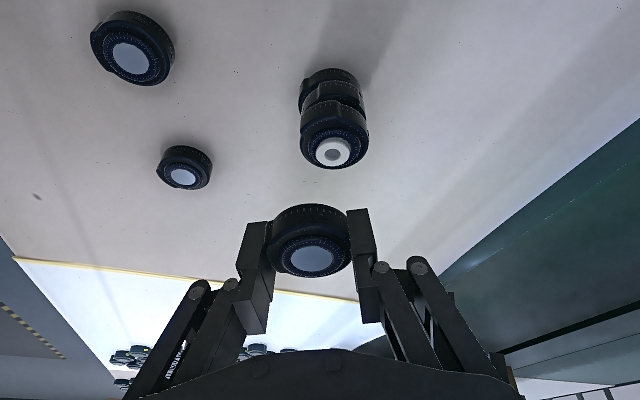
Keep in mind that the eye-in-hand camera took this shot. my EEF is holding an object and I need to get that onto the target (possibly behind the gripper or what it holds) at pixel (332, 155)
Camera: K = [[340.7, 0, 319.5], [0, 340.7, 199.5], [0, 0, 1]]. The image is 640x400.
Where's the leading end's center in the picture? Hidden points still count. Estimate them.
[309, 231]

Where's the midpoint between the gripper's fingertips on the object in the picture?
[310, 239]

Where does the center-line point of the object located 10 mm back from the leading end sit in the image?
[309, 254]

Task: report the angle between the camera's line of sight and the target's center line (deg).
44

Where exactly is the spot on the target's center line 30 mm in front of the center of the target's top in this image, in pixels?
[333, 213]

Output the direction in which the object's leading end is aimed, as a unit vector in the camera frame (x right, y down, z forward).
[-0.02, -0.69, 0.72]

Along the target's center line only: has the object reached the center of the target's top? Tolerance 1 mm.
No

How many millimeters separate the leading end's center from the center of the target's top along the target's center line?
37 mm

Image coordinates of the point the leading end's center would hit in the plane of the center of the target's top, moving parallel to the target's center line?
[311, 158]

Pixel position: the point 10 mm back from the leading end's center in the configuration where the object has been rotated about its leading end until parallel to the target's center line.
[308, 256]

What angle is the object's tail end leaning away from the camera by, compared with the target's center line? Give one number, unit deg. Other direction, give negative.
-8

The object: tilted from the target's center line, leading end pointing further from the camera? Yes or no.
Yes

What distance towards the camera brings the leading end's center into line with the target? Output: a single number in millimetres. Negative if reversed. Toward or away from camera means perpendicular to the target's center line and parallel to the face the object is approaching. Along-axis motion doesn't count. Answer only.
2

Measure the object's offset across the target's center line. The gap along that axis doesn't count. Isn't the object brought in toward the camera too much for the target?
No
